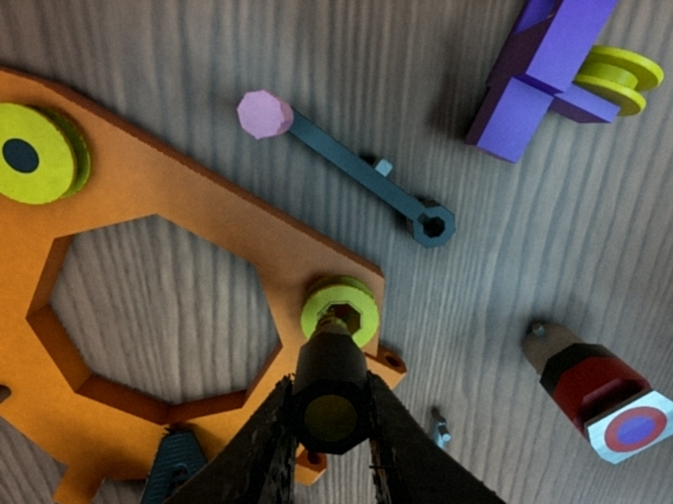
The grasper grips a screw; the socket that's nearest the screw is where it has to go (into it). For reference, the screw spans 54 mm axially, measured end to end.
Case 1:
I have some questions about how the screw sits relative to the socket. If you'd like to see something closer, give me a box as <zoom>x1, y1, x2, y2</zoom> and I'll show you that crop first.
<zoom>240, 260, 430, 450</zoom>
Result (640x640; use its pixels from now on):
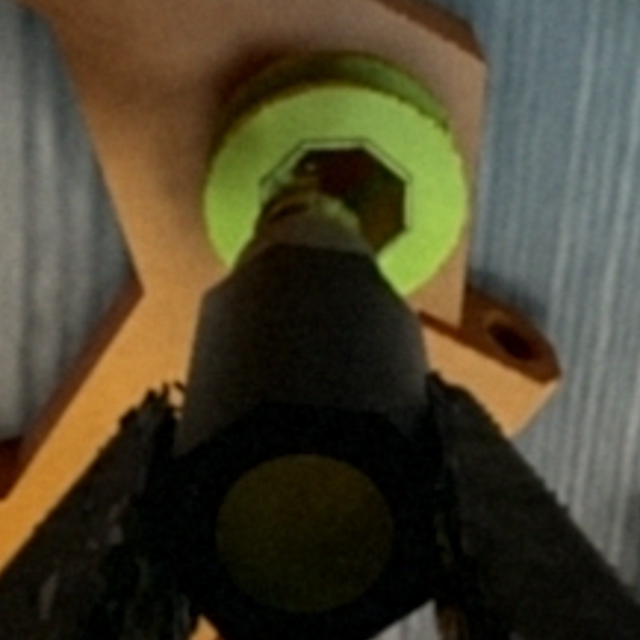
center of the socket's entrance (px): (335, 207)
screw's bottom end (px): (306, 223)
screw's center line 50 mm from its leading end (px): (304, 503)
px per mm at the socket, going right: 7.8
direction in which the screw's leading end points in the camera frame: [-0.01, -0.21, 0.98]
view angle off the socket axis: 33 degrees
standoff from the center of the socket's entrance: 12.0 mm
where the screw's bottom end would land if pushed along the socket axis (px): (303, 170)
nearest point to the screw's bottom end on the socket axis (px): (341, 262)
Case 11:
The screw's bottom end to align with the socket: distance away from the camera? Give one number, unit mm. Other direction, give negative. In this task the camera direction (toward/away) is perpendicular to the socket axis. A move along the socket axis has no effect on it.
5.9
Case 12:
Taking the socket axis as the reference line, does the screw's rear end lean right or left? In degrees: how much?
left, 1 degree
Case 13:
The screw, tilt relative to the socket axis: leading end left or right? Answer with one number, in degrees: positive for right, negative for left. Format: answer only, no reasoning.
1
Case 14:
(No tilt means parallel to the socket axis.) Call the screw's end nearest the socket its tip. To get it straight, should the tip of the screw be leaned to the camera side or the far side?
Lean it 9° to the camera side.
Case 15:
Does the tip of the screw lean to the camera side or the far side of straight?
It leans to the far side, by 9°.
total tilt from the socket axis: 9 degrees
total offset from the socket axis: 7.0 mm
